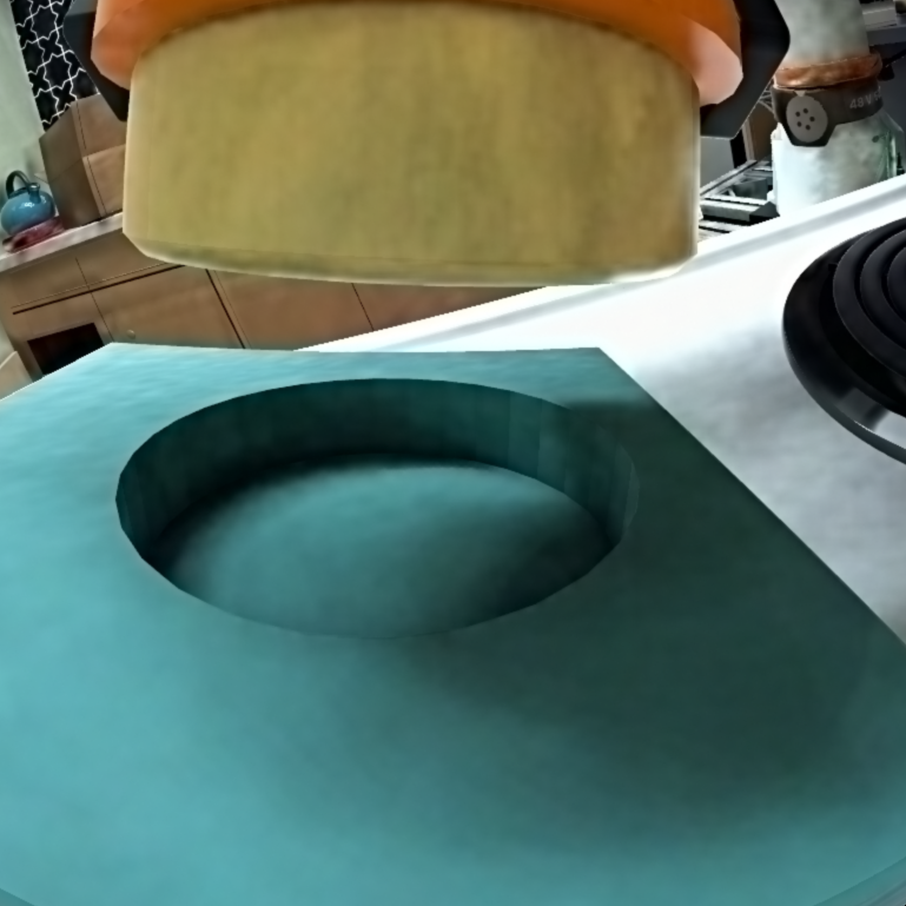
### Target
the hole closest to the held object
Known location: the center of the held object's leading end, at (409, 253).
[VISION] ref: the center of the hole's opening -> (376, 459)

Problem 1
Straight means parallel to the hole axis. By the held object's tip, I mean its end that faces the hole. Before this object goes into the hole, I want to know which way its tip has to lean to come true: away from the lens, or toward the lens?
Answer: Away from the lens
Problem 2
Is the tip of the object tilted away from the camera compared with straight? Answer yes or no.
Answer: no
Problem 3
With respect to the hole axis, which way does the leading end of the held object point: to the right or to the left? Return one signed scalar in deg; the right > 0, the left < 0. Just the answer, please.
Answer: -2.9
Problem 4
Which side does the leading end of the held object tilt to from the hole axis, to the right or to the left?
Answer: left
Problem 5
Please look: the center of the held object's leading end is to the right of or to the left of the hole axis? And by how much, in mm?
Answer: 4.8 mm right
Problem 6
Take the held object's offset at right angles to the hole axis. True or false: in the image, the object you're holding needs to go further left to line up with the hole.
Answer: True
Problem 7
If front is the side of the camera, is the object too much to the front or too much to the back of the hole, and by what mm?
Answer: Too much to the front, 1.8 mm.
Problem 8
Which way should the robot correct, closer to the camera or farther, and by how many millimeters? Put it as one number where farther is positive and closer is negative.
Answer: +1.8 mm
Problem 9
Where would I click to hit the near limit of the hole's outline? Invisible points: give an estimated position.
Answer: (369, 638)
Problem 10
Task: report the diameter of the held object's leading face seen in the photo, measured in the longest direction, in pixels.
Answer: 560
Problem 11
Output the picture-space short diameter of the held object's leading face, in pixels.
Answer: 48
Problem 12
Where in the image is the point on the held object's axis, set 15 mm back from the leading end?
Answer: (413, 133)
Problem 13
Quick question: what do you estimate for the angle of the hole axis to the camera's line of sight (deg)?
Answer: 63.1
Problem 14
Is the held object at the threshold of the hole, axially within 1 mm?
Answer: no
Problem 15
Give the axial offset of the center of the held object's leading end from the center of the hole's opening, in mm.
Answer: 29.0
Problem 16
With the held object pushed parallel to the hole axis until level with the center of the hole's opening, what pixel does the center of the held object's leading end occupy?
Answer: (411, 464)
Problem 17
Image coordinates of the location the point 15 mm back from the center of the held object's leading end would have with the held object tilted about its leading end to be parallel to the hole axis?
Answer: (407, 132)
